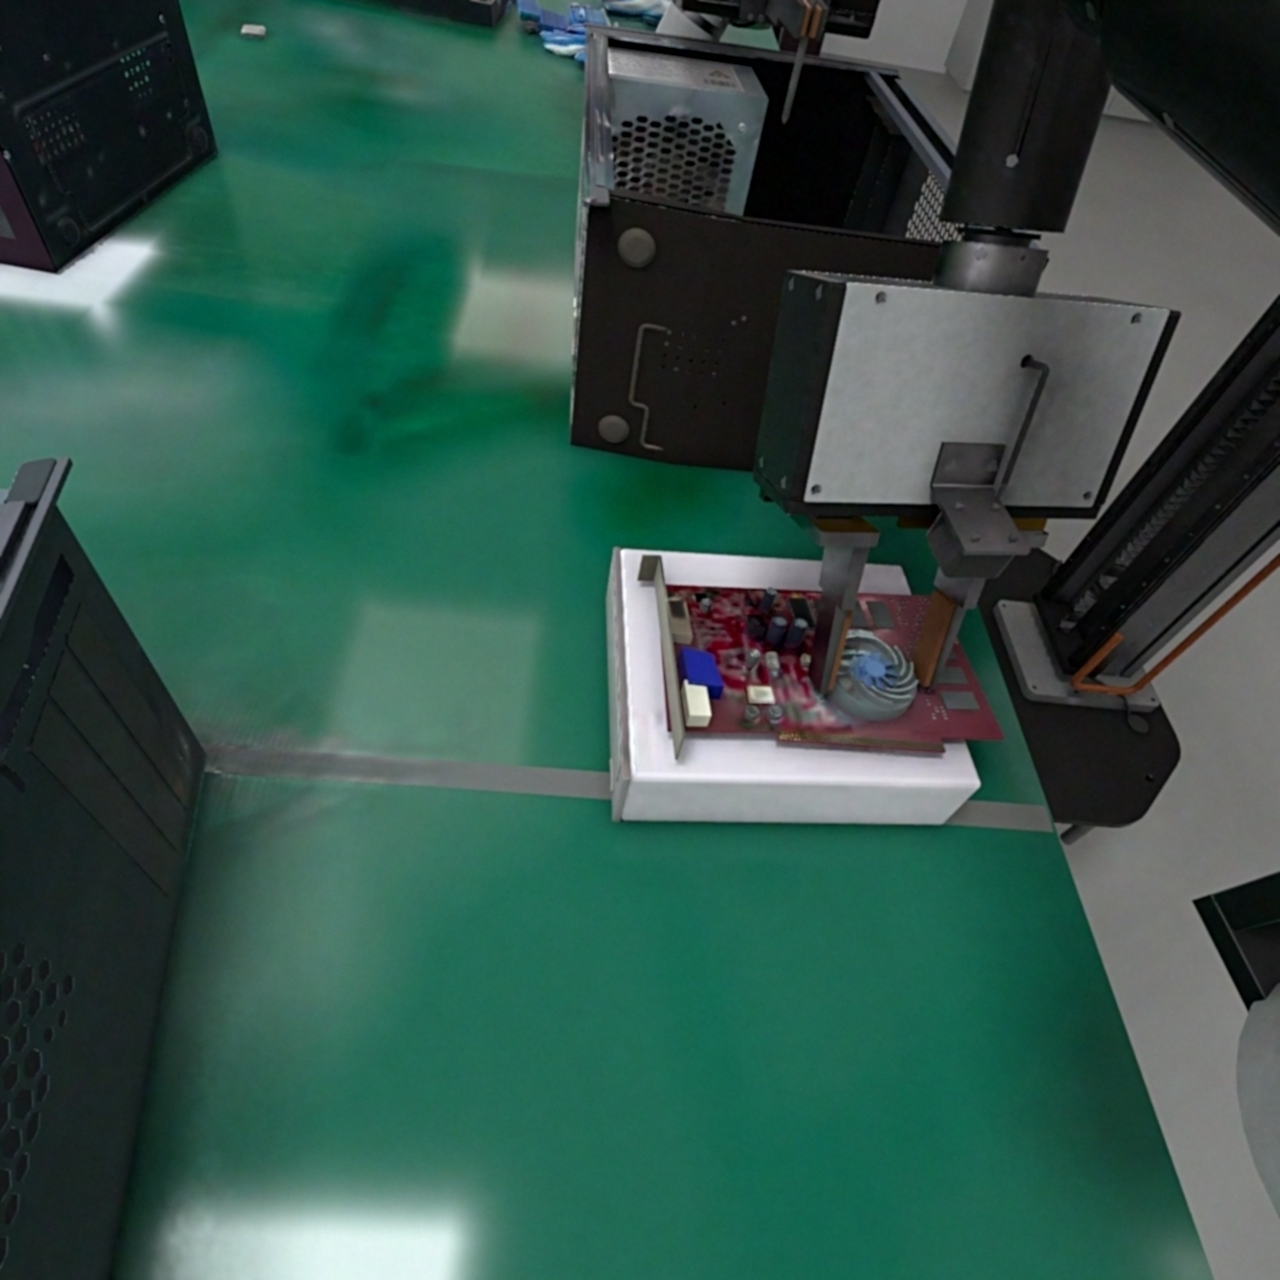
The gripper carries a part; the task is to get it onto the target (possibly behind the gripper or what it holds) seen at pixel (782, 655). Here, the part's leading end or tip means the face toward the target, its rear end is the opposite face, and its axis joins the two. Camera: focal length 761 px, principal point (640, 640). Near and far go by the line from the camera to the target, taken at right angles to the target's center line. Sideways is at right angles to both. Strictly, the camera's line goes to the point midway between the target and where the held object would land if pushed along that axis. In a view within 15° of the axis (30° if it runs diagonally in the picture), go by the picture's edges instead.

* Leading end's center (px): (815, 663)

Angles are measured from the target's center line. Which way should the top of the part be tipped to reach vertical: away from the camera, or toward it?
toward
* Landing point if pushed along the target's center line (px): (812, 670)

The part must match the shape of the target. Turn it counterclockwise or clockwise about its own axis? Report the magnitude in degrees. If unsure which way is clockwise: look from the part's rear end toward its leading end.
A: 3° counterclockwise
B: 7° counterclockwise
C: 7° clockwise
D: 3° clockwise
D

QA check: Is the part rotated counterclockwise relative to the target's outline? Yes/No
Yes

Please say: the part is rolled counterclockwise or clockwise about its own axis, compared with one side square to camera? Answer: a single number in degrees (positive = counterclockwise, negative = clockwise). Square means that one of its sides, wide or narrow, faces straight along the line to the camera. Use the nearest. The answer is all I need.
34
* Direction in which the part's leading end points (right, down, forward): [-0.14, 0.66, 0.74]
